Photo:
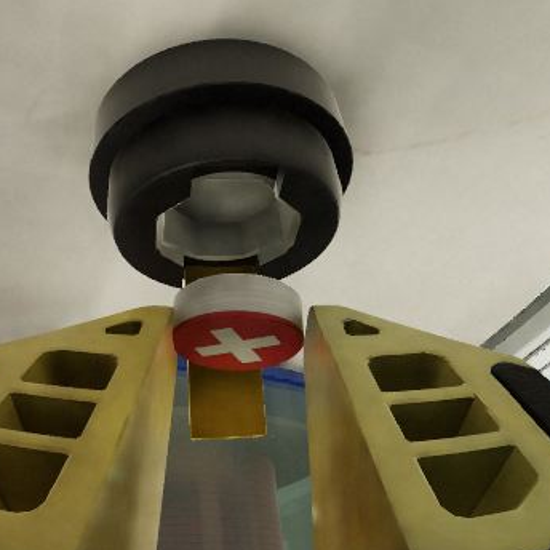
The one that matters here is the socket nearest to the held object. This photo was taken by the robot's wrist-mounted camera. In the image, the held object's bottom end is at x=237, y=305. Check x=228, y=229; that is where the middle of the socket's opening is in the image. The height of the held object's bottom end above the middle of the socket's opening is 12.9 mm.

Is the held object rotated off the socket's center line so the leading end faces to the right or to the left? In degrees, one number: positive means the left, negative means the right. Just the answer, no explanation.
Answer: -6.0
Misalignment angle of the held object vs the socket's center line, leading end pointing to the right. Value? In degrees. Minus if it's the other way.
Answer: 6.0
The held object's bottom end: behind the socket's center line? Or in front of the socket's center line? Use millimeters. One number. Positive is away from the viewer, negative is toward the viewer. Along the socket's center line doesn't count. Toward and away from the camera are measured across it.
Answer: 4.9
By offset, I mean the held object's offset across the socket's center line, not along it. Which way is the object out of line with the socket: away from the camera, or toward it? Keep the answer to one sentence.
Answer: It is out of line away from the camera.
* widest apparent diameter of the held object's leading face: 128 px
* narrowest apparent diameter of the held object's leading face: 61 px
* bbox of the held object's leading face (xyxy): [173, 272, 301, 332]
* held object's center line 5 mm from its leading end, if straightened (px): x=240, y=330
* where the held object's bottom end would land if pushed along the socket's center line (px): x=230, y=245
